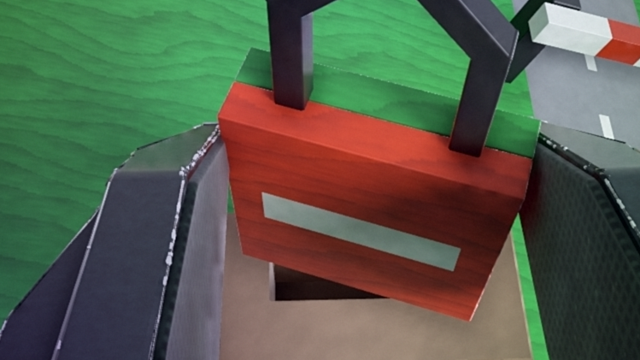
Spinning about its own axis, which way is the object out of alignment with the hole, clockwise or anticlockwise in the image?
It's out clockwise.
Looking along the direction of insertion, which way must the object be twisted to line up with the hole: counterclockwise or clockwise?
counterclockwise
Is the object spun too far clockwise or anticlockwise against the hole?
clockwise
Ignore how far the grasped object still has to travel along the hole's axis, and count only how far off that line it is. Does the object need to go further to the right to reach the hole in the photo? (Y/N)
Y
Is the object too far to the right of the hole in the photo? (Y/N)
N
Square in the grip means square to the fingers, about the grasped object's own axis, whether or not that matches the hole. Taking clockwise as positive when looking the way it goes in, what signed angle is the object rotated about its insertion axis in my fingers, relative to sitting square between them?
19.4°
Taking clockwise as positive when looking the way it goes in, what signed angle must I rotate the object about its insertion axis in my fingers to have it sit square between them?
-19.4°
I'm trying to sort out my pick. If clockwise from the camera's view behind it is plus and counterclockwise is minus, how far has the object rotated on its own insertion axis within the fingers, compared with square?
19.4°
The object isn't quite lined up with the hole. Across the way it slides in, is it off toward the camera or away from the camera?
toward
